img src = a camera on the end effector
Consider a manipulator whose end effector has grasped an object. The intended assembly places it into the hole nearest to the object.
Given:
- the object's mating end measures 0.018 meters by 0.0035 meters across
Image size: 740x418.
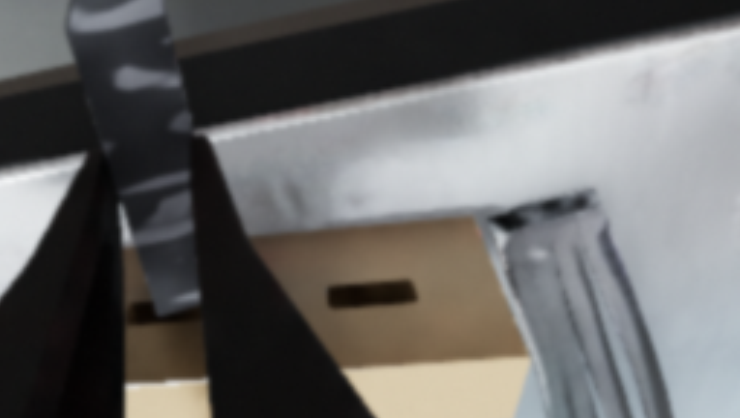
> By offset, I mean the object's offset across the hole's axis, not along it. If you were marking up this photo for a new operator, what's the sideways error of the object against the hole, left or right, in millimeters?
Right, 6.1 mm
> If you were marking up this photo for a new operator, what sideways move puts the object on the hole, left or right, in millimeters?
Left, 6.1 mm
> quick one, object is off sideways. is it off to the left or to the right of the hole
to the right
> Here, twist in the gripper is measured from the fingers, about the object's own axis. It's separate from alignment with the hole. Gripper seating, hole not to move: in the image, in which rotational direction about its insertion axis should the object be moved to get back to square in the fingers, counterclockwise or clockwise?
Clockwise
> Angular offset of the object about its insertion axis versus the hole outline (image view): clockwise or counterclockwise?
counterclockwise
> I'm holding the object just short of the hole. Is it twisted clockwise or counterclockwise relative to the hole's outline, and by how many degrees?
Counterclockwise, 11 degrees.
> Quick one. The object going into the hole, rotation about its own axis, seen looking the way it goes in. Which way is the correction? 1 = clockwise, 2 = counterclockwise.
1
